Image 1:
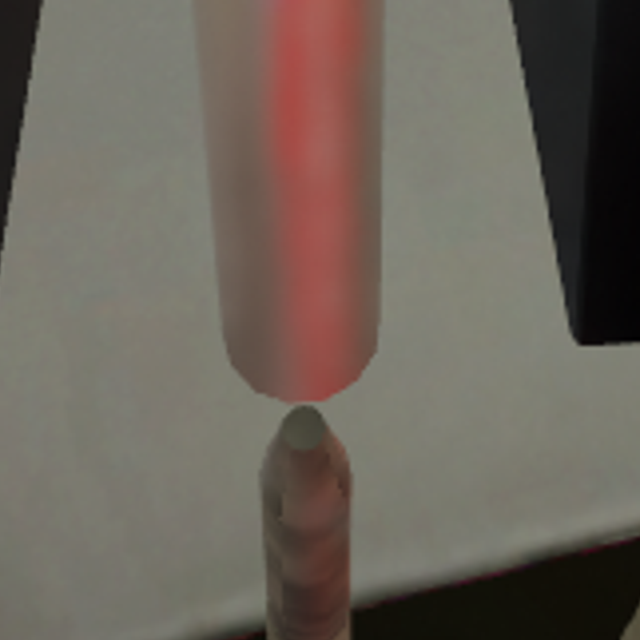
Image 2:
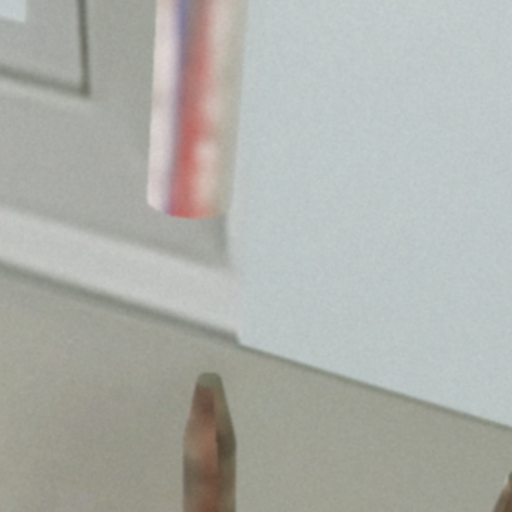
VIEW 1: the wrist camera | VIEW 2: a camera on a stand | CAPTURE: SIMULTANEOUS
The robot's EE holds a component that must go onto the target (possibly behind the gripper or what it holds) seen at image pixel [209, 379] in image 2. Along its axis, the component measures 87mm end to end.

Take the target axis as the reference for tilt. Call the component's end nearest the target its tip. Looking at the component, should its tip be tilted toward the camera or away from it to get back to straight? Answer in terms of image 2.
away
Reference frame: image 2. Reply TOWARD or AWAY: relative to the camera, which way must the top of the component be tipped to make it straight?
TOWARD
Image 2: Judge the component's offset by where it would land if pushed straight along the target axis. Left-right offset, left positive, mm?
2.9 mm
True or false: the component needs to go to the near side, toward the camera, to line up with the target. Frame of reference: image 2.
False
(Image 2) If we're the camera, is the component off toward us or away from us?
toward us
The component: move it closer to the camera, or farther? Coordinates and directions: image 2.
Farther
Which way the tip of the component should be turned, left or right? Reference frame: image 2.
It should be turned to the right.
